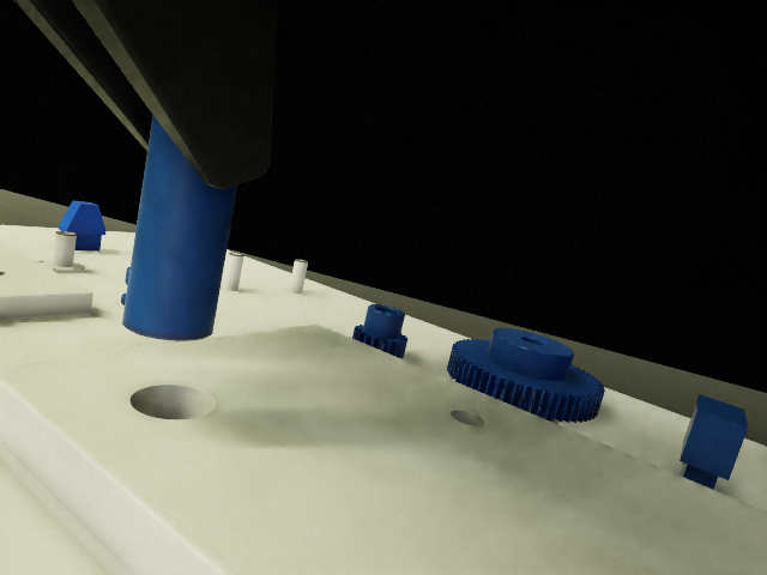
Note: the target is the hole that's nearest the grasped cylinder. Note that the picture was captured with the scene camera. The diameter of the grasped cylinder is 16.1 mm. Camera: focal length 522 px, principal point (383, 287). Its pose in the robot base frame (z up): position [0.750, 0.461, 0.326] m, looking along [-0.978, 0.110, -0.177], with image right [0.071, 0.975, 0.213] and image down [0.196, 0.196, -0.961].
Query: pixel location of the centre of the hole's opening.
(173, 400)
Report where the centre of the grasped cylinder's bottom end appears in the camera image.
(168, 329)
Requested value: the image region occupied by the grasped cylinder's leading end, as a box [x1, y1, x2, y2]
[121, 318, 212, 341]
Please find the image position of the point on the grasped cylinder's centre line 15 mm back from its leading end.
(180, 252)
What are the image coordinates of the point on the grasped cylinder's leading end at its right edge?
(212, 334)
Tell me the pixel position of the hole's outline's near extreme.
(171, 419)
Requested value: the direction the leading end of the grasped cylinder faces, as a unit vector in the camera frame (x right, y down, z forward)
[-0.20, 0.97, 0.12]
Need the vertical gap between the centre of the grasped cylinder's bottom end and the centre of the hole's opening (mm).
19
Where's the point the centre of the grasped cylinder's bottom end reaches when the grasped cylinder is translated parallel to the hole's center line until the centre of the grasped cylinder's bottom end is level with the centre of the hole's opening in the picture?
(155, 419)
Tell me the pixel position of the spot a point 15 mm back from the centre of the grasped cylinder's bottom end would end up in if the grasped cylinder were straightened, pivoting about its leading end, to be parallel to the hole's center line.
(179, 252)
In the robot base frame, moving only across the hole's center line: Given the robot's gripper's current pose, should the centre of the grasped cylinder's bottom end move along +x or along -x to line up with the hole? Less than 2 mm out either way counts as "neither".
-x
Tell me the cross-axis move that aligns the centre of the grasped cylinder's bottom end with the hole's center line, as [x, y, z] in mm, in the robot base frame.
[-9.3, 0.7, 0.0]
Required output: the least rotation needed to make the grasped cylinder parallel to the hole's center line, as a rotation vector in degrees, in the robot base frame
[0, 4, 0]
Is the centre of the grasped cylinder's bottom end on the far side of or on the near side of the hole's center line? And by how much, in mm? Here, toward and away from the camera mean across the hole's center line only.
9 mm to the near side
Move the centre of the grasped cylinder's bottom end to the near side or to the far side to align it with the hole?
Far side
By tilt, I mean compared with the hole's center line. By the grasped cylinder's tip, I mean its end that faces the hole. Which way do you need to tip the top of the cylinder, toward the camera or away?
toward
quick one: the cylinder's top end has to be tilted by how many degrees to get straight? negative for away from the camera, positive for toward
+4°
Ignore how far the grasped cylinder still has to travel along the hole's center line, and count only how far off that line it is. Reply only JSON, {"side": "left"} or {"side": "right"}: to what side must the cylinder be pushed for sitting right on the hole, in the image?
{"side": "right"}
